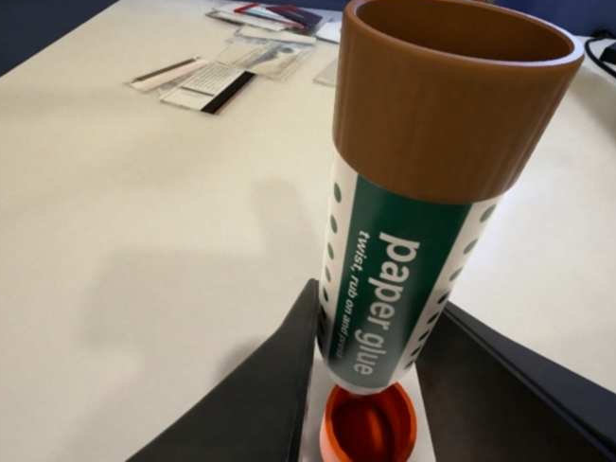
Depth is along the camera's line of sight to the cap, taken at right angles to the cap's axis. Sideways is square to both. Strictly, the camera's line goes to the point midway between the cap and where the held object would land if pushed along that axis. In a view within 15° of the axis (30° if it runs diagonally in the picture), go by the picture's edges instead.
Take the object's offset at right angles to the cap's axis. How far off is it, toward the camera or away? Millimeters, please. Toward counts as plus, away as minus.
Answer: -7 mm

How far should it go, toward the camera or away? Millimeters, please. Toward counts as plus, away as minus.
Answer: +7 mm

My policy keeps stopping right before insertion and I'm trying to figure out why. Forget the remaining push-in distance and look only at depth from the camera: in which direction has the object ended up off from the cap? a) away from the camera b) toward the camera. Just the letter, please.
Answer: a

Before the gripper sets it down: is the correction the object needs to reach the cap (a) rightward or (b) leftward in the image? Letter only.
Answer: a
